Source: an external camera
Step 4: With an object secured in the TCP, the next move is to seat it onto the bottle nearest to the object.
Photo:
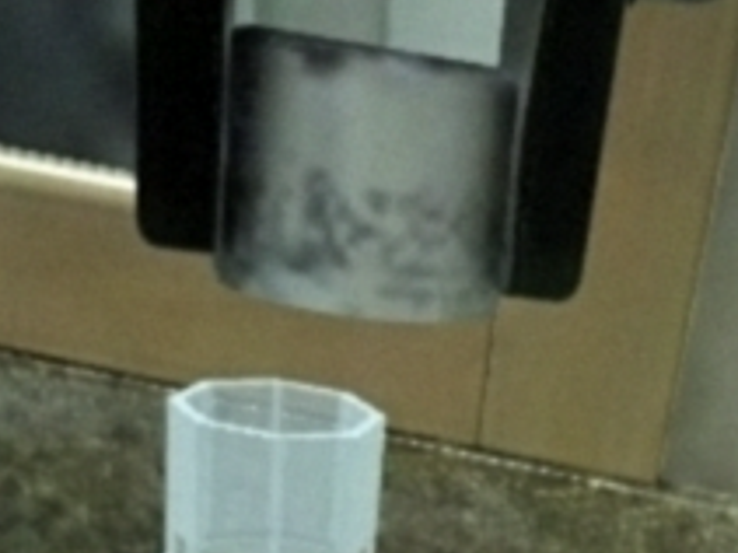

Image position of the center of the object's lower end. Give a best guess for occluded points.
(358, 289)

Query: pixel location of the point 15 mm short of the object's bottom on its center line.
(370, 130)

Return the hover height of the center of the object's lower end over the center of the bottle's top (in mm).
15.0

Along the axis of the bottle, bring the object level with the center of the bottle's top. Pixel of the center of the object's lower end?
(346, 432)

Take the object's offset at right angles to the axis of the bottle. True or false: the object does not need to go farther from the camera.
False

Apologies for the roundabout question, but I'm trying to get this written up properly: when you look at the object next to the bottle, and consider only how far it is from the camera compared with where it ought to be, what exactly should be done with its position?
Move it farther from the camera

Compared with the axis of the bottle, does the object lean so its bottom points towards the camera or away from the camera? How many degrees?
1.3° towards

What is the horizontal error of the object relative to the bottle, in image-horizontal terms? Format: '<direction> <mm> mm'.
right 7.3 mm

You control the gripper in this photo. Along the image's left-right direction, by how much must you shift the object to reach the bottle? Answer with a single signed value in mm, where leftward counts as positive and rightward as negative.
+7.3 mm

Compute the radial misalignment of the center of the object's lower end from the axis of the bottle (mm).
10.2
